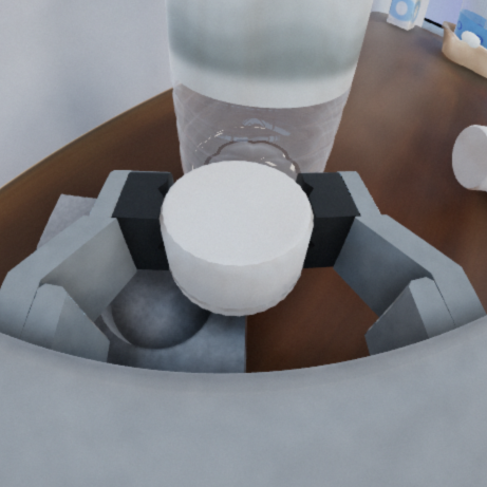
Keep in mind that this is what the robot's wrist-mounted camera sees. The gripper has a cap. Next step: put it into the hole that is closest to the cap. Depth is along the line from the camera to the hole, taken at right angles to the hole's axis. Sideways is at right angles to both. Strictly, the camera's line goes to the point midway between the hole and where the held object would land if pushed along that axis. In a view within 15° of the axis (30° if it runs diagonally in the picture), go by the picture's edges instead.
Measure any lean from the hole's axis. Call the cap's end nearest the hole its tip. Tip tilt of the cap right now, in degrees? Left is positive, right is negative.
+3°

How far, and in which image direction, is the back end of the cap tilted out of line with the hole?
3° to the right

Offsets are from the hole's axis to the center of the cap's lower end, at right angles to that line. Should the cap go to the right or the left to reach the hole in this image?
The left

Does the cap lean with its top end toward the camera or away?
away

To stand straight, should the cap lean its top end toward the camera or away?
toward
